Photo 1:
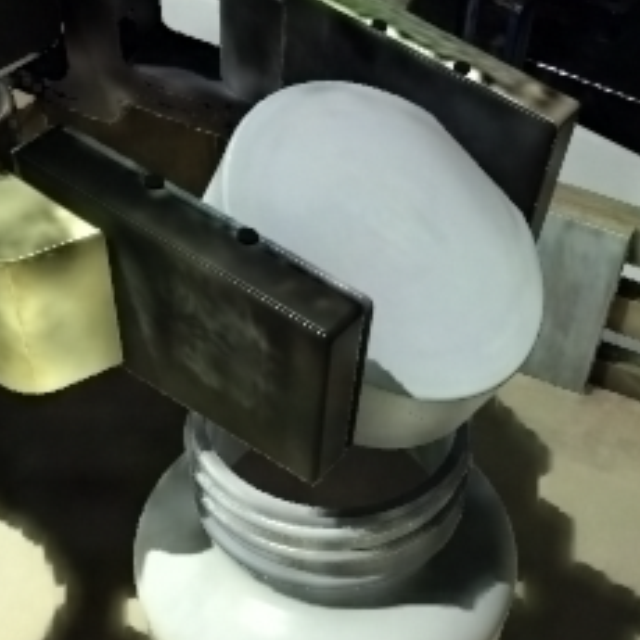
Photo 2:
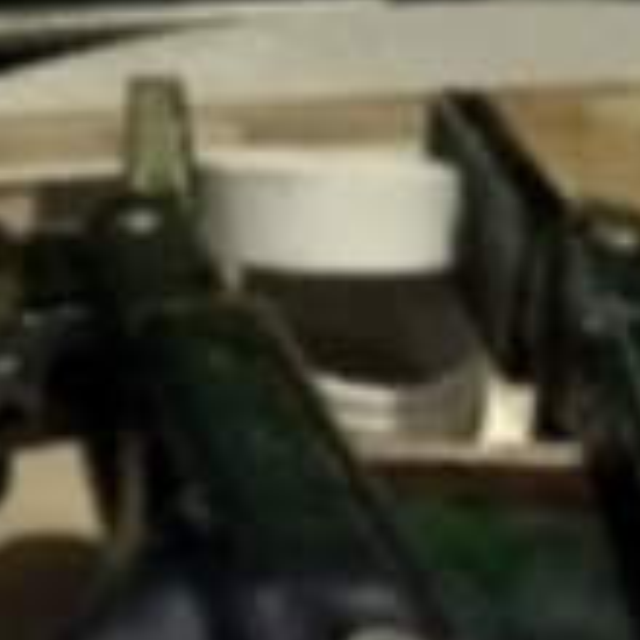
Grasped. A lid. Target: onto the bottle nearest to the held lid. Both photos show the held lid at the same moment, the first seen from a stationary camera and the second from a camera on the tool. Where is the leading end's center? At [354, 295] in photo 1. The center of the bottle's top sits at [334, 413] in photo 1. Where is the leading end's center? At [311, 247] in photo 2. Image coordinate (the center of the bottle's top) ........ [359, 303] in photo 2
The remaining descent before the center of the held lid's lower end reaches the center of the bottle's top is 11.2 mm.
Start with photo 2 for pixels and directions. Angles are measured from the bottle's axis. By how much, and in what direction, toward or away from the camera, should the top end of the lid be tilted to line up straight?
27.1° toward the camera
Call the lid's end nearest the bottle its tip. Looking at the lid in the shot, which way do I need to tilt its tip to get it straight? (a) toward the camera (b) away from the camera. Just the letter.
b
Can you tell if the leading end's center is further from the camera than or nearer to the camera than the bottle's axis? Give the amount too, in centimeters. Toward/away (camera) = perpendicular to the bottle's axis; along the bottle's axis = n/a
Nearer, 0.49 cm
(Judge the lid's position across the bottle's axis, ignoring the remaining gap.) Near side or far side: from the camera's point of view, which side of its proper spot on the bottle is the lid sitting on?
Near side
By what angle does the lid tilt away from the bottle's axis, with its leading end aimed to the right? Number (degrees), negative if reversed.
5.9
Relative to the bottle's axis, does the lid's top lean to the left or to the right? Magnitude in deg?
Left, 5.9°
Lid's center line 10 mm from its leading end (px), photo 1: [391, 245]
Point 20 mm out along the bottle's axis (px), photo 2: [371, 179]
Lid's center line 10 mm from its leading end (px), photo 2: [310, 171]
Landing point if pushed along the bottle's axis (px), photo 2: [305, 317]
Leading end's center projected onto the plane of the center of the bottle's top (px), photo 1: [350, 368]
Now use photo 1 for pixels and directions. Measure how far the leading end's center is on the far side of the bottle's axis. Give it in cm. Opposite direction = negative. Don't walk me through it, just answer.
0.85
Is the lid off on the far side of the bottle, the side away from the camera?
Yes
